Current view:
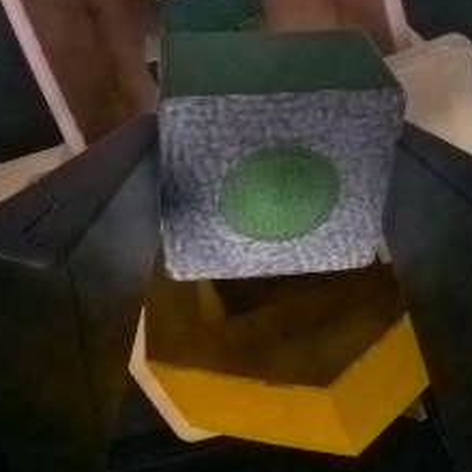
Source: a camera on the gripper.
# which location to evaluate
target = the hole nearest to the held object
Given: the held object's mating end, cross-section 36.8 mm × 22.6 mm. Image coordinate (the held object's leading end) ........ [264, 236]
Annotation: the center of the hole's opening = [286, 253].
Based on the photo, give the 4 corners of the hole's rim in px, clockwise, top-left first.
[193, 243], [359, 188], [395, 260], [202, 324]

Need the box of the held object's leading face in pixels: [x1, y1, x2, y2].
[165, 193, 373, 282]

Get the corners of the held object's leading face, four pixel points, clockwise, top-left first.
[165, 203], [344, 193], [373, 267], [167, 282]

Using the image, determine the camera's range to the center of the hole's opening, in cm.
13.9 cm

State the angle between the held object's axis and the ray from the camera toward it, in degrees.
48

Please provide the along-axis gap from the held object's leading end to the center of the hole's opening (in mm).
16

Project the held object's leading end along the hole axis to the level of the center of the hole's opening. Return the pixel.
[286, 291]

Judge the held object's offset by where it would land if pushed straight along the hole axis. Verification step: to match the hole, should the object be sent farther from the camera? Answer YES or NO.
YES

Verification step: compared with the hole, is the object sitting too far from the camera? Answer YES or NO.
NO

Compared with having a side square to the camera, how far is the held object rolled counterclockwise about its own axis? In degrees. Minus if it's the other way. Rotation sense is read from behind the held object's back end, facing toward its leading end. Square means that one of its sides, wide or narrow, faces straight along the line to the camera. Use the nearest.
10

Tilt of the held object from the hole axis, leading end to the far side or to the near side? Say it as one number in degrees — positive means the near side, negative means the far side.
-5

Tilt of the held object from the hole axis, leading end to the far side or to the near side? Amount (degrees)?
5° to the far side

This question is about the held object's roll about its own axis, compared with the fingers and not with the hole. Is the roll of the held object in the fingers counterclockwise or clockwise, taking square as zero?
Counterclockwise

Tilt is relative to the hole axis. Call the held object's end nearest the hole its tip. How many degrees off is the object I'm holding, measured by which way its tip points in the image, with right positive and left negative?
-18°
